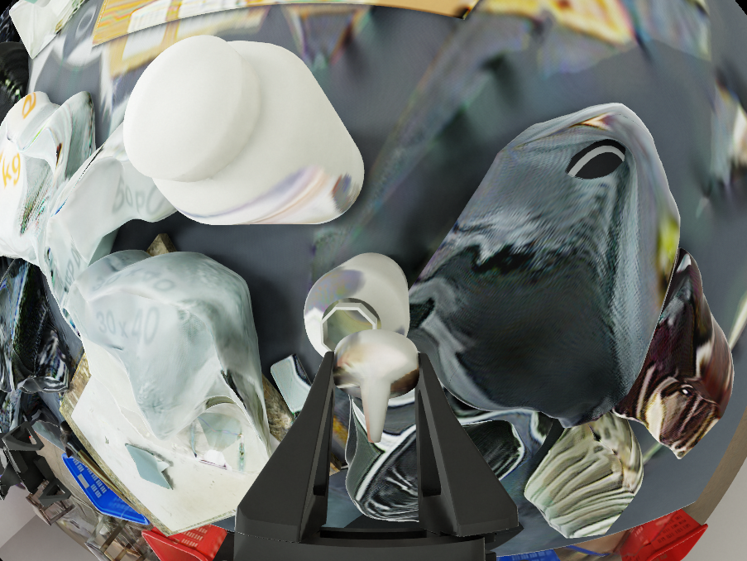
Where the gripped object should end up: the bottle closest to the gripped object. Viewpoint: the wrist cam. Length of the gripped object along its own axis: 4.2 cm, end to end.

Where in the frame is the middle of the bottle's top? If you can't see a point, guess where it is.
x=347, y=334
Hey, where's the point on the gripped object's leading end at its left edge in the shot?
x=335, y=348
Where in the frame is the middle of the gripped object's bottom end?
x=376, y=355
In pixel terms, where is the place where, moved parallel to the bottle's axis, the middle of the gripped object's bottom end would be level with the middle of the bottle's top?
x=379, y=336
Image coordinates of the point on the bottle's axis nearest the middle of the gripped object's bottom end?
x=338, y=352
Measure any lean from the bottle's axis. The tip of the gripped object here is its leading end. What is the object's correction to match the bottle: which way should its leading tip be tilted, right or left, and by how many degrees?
Right, 12 degrees
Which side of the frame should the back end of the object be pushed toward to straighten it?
Left
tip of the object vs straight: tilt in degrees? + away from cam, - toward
-28°
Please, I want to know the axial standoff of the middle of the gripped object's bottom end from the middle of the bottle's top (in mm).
24.8 mm
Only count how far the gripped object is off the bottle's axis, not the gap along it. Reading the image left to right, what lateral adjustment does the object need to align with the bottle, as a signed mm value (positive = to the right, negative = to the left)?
-16.3 mm
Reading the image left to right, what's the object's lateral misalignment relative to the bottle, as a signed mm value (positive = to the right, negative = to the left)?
+16.3 mm
